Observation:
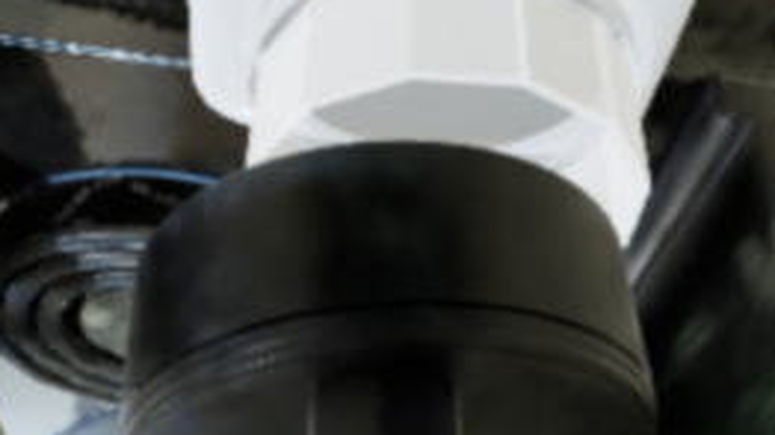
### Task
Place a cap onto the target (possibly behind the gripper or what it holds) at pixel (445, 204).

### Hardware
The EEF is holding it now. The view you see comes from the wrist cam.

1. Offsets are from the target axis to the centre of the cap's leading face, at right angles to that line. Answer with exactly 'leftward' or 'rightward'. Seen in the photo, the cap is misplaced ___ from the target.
leftward

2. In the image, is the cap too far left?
Yes

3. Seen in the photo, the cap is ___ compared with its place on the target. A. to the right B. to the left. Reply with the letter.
B

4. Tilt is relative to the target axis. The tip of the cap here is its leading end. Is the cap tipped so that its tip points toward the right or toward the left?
Its tip points toward the left.

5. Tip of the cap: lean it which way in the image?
Right

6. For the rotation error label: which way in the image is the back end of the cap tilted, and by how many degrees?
Right, 5°
